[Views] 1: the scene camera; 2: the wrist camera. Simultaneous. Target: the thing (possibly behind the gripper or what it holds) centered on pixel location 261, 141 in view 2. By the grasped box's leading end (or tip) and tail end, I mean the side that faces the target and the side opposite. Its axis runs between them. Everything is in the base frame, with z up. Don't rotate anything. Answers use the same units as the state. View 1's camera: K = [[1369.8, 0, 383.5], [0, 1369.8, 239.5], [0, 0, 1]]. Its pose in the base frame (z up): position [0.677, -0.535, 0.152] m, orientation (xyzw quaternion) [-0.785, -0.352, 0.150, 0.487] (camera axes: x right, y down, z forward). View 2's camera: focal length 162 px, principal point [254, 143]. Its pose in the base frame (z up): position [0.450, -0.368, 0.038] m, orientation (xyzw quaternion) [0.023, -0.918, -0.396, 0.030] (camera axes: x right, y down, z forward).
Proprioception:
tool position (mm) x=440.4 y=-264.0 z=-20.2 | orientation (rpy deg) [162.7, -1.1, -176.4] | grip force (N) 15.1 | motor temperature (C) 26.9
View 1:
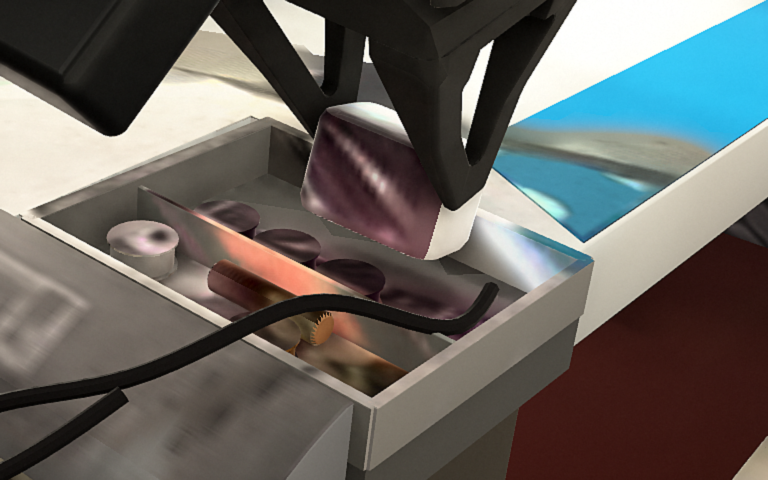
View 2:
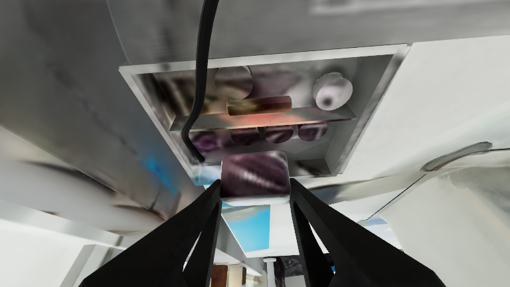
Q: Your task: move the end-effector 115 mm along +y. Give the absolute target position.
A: x=440.4 y=-149.0 z=-20.2

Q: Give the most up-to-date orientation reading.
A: [162.7, -1.1, -176.4]

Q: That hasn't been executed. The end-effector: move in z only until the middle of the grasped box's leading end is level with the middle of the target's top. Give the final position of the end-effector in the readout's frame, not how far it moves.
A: x=440.4 y=-264.0 z=-35.1
